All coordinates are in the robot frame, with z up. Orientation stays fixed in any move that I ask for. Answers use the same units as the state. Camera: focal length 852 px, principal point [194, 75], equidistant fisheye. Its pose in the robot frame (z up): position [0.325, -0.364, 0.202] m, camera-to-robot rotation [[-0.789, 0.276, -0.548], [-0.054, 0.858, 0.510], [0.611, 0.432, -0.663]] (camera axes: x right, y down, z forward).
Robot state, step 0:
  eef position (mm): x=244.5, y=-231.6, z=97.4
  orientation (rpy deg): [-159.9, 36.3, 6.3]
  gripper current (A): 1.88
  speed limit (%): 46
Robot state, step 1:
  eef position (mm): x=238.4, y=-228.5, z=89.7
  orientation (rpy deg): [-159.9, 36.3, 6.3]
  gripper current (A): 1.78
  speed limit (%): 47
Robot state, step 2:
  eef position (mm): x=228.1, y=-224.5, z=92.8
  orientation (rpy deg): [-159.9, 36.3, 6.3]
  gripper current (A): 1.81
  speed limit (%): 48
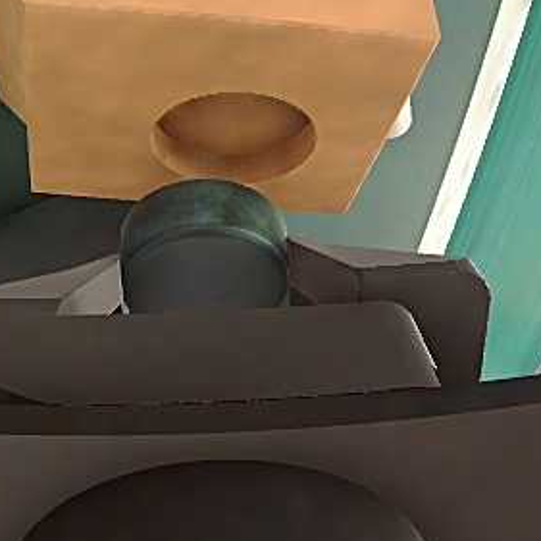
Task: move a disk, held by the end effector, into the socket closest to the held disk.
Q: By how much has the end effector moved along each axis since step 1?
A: x=-10.3, y=4.0, z=3.1
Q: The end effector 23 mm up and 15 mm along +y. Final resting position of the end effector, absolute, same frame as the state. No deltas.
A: x=228.1, y=-209.5, z=115.8
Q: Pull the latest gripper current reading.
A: 1.81 A
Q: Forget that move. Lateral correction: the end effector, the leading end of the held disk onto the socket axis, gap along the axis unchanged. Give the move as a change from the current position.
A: x=-3.9, y=-5.9, z=5.9
